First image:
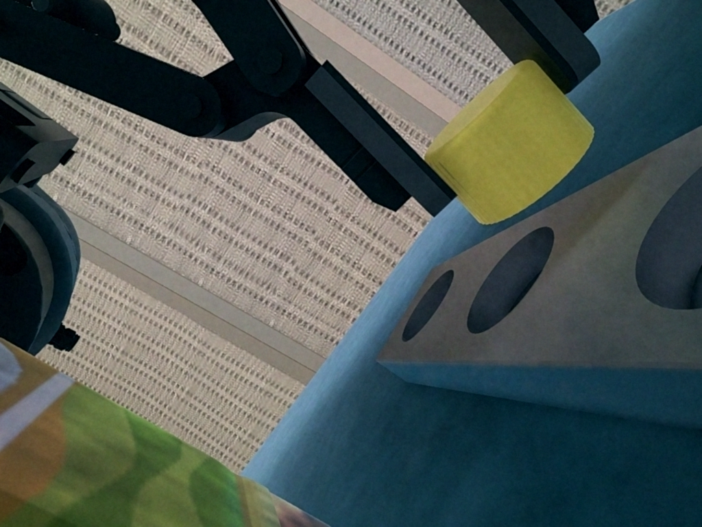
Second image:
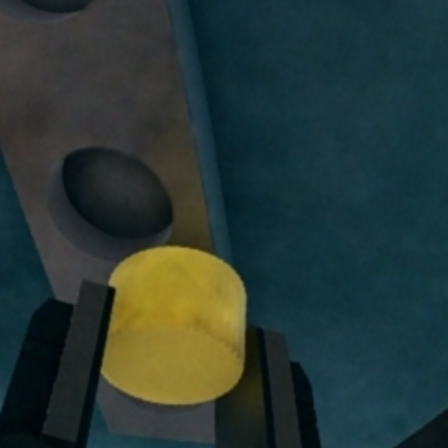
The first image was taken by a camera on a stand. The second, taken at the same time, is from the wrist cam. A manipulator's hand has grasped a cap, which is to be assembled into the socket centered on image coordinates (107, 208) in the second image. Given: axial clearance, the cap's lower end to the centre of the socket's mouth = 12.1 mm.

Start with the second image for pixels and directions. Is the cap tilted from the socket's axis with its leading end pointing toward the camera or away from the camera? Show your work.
Leading end at (176, 294)
10 mm back along its center line: (172, 331)
If it were straight, that would be at (165, 325)
The difference has a component of 2.8 px away from the camera
At about 3.39 px/mm, that's 2.8 / 3.39 = 0.8 mm
Its rear end leans asin(0.8 / 10) = 5° that way, so its leading end points toward the camera
Answer: Toward
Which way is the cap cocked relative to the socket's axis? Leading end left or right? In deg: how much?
Left, 11 degrees
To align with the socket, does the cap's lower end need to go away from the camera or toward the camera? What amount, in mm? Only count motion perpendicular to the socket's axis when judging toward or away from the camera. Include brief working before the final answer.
The second image: leading end at (176, 294), socket at (107, 208)
The first image: leading end at (532, 175), socket at (507, 279)
Let g be the gap along the axis, d the offset away from the second image's camera, and s the offset to the right in the second image
s ≈ 22.4 mm
In the second image it looks 7.9 mm out along the axis: 0.61 g + 0.78 d - 0.12 s = 7.9
In the first image it looks 9.3 mm out along the axis: 0.95 g - 0.3 d - 0.05 s = 9.3
Solving: g = 12.2 mm, d = 4.0 mm
Answer: Toward, 4.0 mm
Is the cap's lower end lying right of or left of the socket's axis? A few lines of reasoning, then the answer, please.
Leading end at (176, 294), socket at (107, 208)
Gap along the axis ≈ 12.1 mm
Pushed straight in, it lands at (188, 261)
Its miss has a component of 96.4 px right
Scale that way ≈ 4.31 px/mm
Offset = 96.4 / 4.31 = 22.4 mm
Answer: Right
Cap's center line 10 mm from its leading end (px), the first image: (502, 143)
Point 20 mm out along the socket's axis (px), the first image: (440, 232)
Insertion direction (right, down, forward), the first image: [0.82, 0.57, 0.04]
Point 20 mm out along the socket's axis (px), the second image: (75, 259)
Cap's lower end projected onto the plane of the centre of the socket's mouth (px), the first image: (576, 207)
